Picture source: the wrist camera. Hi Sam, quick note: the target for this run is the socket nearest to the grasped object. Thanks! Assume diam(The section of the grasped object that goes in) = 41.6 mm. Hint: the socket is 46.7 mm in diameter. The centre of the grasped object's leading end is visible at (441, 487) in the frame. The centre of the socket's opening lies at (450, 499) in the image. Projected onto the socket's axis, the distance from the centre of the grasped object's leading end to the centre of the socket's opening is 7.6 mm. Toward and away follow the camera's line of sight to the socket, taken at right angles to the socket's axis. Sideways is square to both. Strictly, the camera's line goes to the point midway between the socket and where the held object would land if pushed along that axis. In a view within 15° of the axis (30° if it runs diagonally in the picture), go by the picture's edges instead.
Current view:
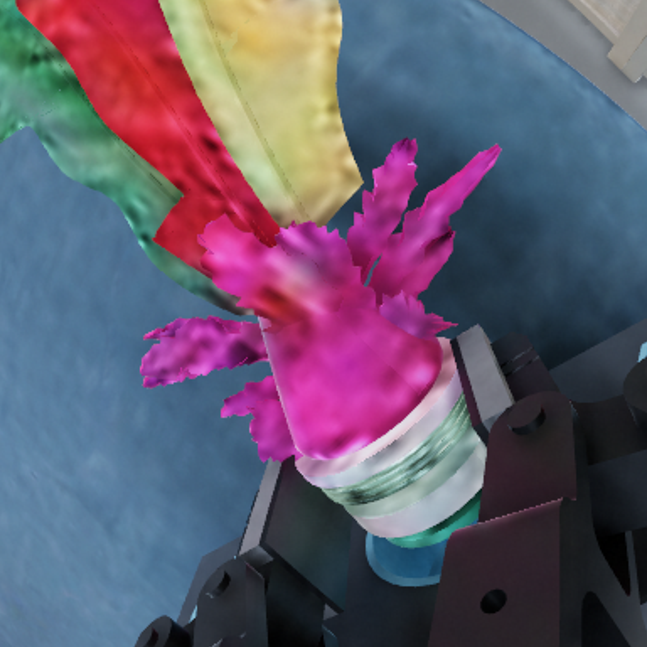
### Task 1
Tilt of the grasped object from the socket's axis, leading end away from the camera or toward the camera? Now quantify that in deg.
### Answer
1.2 degrees away

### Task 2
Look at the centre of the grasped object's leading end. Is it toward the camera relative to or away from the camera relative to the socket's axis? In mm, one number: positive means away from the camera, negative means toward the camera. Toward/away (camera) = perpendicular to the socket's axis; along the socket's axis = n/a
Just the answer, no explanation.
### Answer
-5.3

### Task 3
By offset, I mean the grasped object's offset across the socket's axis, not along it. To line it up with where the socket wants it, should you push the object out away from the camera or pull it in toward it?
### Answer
Push out

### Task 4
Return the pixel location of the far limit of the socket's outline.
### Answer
(421, 462)

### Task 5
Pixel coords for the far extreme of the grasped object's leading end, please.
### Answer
(418, 458)

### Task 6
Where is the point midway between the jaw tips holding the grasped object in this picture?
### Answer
(397, 432)

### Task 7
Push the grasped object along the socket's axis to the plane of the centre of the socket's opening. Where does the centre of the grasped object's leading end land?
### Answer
(458, 508)
